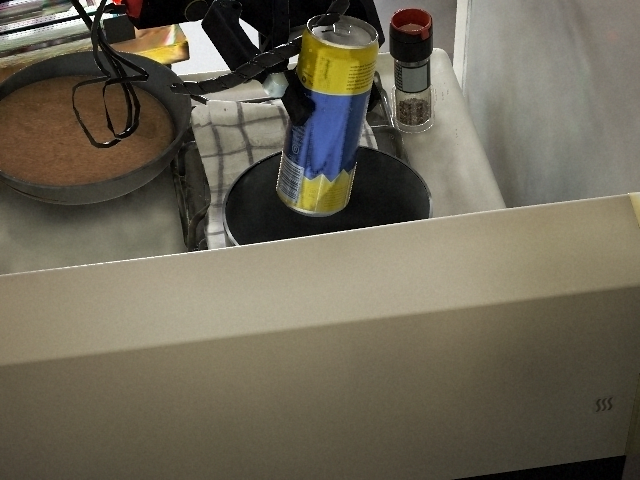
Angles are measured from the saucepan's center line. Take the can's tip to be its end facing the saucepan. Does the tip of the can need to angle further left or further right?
Further right
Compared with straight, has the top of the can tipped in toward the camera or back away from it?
It has tipped 9 degrees back away from the camera.
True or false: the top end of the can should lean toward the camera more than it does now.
True
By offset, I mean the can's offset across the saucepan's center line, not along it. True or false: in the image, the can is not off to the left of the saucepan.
False
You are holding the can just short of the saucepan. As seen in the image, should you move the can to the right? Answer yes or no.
Yes
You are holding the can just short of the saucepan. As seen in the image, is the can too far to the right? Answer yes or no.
No
